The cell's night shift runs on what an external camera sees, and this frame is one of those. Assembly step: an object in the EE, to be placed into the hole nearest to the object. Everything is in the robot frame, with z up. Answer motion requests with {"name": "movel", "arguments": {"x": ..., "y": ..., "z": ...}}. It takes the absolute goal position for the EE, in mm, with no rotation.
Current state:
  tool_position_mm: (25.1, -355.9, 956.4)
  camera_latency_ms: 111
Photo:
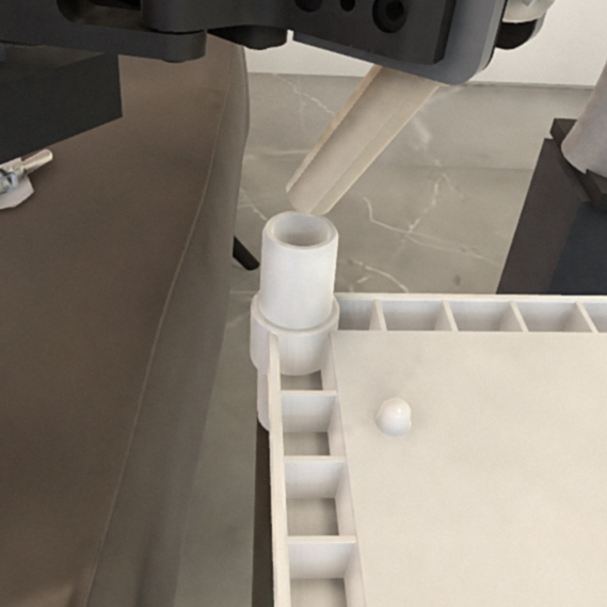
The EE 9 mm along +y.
{"name": "movel", "arguments": {"x": 25.1, "y": -346.9, "z": 956.4}}
